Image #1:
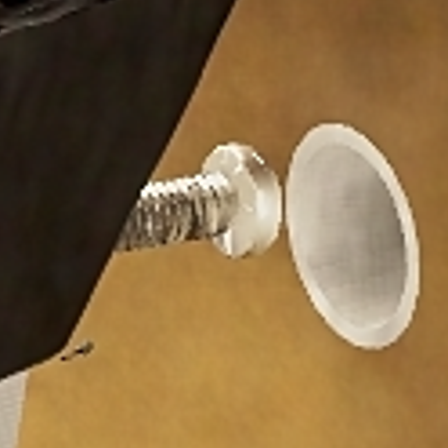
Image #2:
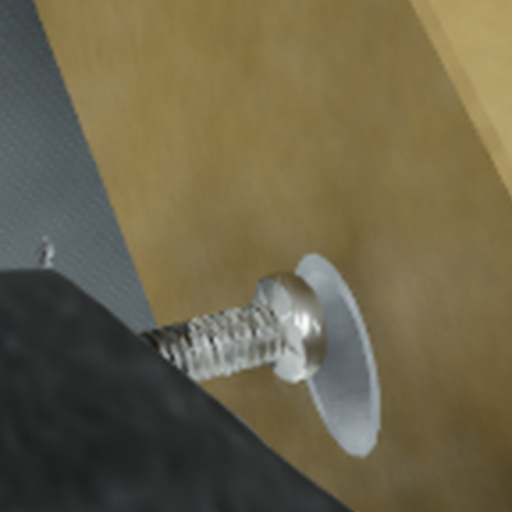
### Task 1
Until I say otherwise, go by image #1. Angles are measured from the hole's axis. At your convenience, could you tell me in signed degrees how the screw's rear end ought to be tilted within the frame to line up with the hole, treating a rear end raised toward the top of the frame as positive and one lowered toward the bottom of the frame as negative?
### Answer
-5°
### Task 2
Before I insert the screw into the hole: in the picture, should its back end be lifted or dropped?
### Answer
Dropped
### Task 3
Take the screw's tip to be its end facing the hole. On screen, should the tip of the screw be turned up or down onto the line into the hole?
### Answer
up
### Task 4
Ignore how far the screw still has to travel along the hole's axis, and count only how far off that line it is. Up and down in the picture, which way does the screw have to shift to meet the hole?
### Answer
Down
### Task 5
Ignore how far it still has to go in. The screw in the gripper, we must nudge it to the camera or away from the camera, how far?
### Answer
To the camera, 4.5 mm.
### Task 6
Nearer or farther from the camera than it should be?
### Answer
farther
